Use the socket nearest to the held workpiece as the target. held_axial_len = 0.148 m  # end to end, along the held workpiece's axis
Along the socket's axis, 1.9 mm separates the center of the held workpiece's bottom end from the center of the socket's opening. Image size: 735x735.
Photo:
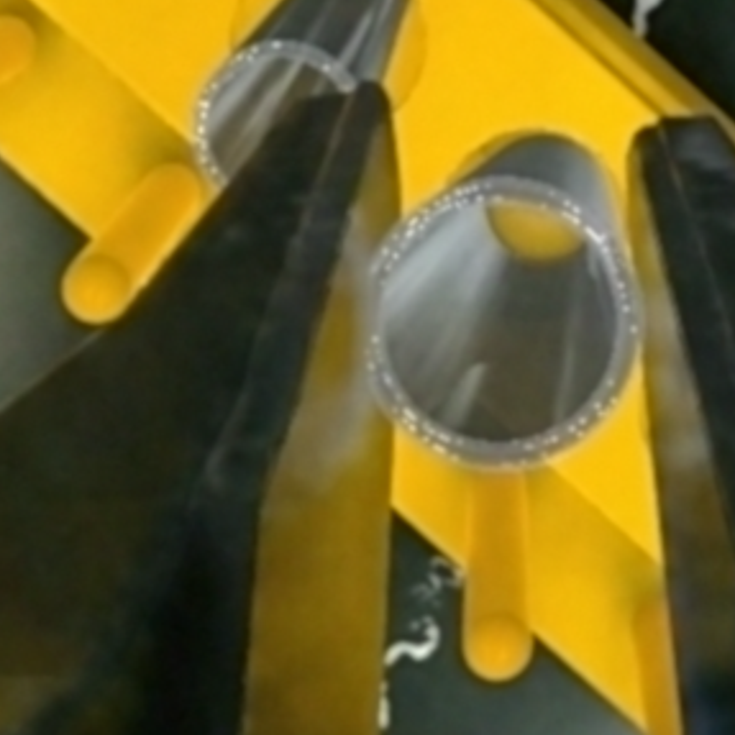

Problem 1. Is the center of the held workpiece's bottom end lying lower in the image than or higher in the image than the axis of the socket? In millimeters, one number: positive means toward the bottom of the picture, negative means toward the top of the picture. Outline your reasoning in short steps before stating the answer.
Leading end at (544, 197), socket at (533, 223)
Gap along the axis ≈ 1.9 mm
Pushed straight in, it lands at (544, 194)
Its miss has a component of 28.8 px toward the top of the picture
Scale that way ≈ 8.61 px/mm
Offset = 28.8 / 8.61 = 3.3 mm
Answer: -3.3
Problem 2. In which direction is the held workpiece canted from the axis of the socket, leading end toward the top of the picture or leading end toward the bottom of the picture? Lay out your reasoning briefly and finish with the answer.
Leading end at (544, 197)
50 mm back along its center line: (535, 222)
If it were straight, that would be at (555, 291)
The difference has a component of 68.5 px toward the top of the picture
At about 10.58 px/mm, that's 68.5 / 10.58 = 6.5 mm
Its back end leans asin(6.5 / 50) = 7° that way, so its leading end points toward the bottom of the picture
Answer: Down
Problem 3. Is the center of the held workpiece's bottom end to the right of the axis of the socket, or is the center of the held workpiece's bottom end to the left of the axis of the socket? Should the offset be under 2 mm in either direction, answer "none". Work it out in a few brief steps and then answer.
Leading end at (544, 197), socket at (533, 223)
Gap along the axis ≈ 1.9 mm
Pushed straight in, it lands at (544, 194)
Its miss has a component of 11.0 px to the right
Scale that way ≈ 8.62 px/mm
Offset = 11.0 / 8.62 = 1.3 mm
Answer: none
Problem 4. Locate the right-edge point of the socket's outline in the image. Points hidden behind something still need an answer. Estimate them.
(628, 223)
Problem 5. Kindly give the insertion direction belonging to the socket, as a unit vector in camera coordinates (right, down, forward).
[-0.05, 0.00, 1.00]
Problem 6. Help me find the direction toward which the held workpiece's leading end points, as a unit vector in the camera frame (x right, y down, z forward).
[-0.01, 0.13, 0.99]
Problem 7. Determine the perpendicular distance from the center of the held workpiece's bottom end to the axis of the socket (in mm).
3.6 mm
